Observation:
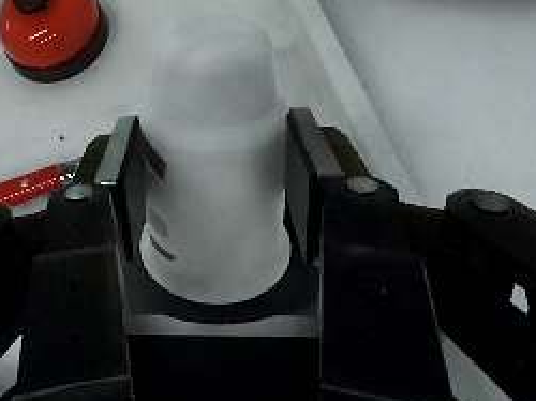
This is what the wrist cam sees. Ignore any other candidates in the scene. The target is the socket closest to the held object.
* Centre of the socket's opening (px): (266, 245)
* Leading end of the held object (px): (213, 243)
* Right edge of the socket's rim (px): (338, 254)
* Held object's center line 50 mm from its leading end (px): (212, 102)
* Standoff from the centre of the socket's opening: 12 mm
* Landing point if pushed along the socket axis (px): (213, 265)
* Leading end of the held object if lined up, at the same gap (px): (269, 223)
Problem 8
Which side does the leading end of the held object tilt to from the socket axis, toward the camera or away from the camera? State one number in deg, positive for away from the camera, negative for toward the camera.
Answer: -11
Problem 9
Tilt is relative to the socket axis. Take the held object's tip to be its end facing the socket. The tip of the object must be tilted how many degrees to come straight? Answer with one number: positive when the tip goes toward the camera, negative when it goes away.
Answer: -11°
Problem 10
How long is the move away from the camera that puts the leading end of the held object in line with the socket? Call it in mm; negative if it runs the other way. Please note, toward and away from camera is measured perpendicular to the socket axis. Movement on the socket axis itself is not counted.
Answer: +10
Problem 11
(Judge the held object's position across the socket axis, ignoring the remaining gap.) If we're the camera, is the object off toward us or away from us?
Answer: toward us
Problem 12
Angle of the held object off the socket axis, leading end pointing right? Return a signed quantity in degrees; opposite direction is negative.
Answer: +2
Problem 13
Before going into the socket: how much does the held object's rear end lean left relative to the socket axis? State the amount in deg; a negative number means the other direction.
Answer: +2
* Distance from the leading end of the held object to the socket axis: 19 mm
